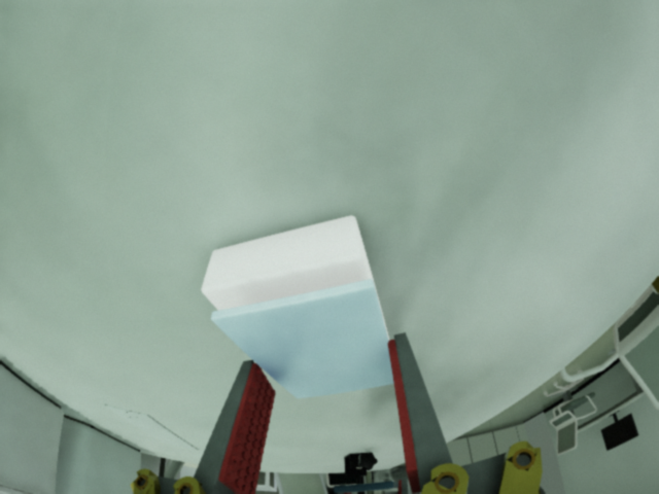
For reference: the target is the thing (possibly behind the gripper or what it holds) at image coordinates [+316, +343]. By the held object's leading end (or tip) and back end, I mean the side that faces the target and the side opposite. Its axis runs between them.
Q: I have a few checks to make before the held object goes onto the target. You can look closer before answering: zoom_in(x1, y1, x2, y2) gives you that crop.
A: zoom_in(90, 70, 470, 450)
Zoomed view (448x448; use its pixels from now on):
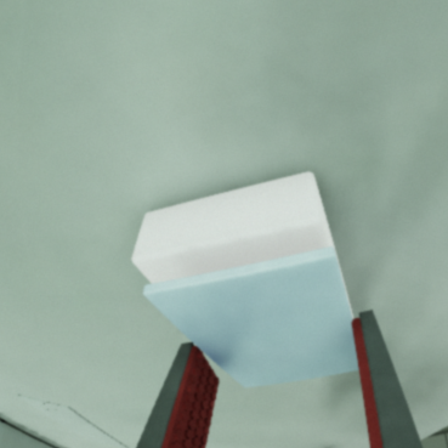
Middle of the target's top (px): [267, 322]
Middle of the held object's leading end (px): [275, 334]
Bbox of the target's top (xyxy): [128, 219, 360, 373]
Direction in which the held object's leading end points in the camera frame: [-0.06, -0.69, 0.73]
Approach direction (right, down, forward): [-0.04, -0.69, 0.73]
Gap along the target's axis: 14.3 mm
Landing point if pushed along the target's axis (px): [274, 301]
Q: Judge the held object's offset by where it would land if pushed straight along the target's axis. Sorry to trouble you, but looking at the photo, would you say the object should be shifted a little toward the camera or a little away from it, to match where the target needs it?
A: away
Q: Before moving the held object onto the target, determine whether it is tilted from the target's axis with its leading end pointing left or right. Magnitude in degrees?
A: 1.1° left
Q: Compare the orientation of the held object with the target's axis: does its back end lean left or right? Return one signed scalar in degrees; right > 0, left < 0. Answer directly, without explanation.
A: 1.1
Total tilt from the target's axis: 1.1°
